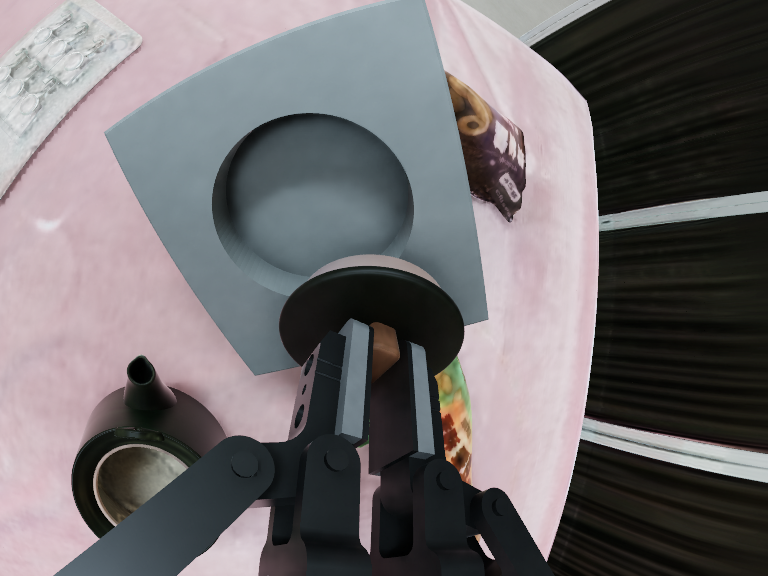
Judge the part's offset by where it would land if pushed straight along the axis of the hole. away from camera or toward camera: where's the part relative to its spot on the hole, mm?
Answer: away from camera, 31.4 mm

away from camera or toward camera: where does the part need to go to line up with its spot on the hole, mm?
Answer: toward camera, 31.4 mm

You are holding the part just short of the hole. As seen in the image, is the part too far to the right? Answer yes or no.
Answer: Yes

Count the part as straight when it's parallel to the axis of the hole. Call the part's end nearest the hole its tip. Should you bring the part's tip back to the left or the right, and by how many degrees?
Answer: The left, 4°

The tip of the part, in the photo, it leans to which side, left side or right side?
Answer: right

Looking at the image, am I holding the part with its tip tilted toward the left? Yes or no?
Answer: No

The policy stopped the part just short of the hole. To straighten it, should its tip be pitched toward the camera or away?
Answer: Its tip should be pitched away from the camera.

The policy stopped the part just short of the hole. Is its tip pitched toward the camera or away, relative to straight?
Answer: Its tip is pitched toward the camera.

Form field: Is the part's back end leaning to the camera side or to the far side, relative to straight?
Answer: The back end leans 7° to the far side.
